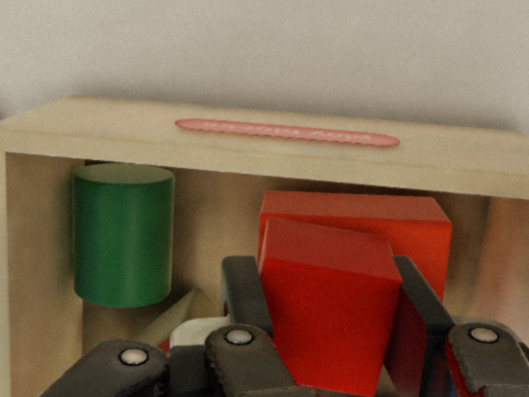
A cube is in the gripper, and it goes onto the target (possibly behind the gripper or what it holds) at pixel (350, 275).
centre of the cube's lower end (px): (316, 279)
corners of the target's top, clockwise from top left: (258, 215), (453, 224), (439, 334), (254, 322)
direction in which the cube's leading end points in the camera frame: [0.12, -0.37, 0.92]
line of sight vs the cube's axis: 23°
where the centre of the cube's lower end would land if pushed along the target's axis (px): (315, 277)

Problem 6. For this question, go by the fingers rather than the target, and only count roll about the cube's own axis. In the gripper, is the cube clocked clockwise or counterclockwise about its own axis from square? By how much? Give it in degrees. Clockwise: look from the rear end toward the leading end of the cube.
clockwise, 7°

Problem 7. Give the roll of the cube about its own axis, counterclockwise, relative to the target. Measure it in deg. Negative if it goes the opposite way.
-7

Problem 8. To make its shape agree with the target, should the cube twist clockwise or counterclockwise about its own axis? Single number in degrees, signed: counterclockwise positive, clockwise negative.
7

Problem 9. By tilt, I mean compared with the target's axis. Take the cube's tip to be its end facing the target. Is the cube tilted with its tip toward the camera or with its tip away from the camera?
It's tilted 3° with its tip toward the camera.

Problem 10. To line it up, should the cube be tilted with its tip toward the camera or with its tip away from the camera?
Tilt it 3° with its tip away from the camera.

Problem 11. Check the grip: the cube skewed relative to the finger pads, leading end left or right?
right
